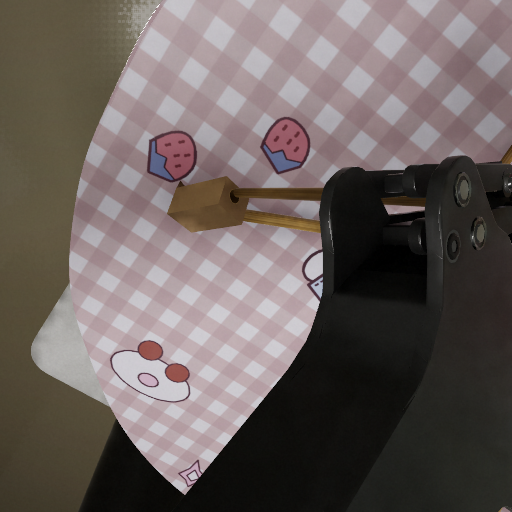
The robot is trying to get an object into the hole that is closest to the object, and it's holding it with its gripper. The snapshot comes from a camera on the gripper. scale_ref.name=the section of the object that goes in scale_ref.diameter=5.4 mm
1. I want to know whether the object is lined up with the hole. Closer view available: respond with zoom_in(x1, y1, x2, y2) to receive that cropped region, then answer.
zoom_in(190, 150, 290, 250)
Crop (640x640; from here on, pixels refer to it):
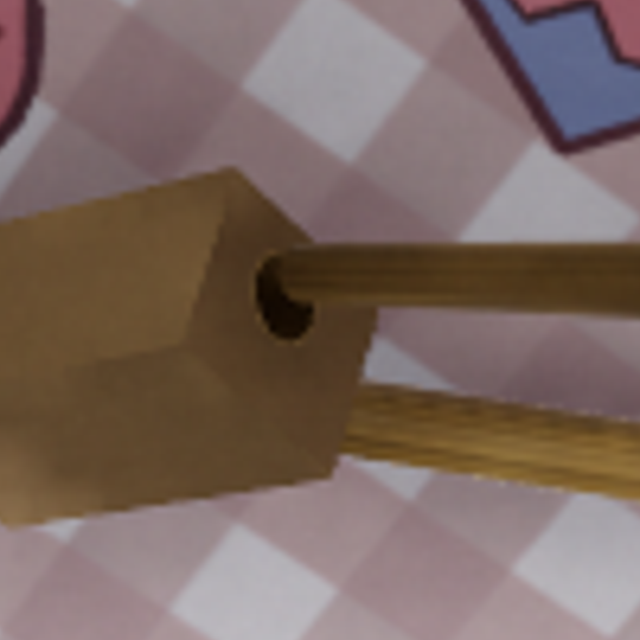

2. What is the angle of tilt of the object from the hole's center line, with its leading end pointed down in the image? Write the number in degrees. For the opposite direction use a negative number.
-7.2

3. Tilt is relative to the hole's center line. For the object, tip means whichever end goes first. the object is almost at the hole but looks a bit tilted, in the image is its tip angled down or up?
its tip is angled up.

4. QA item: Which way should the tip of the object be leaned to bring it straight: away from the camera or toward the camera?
The tip should be leaned 17.8° toward the camera.

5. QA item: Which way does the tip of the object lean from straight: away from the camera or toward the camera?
The tip leans 17.8° away from the camera.

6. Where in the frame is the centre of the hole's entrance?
(284, 297)

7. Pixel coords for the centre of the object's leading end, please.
(296, 272)

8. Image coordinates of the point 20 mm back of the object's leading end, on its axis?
(437, 275)

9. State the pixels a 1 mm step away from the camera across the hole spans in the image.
7.4

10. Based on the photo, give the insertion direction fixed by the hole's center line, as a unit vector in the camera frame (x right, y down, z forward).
[-0.79, 0.08, 0.61]

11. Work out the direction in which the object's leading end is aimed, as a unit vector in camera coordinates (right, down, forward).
[-0.59, -0.11, 0.80]

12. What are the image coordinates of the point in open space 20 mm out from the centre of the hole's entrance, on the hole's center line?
(471, 259)

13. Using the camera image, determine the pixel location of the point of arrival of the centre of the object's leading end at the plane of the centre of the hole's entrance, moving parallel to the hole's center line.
(278, 276)

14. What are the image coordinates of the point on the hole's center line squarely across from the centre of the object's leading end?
(302, 294)
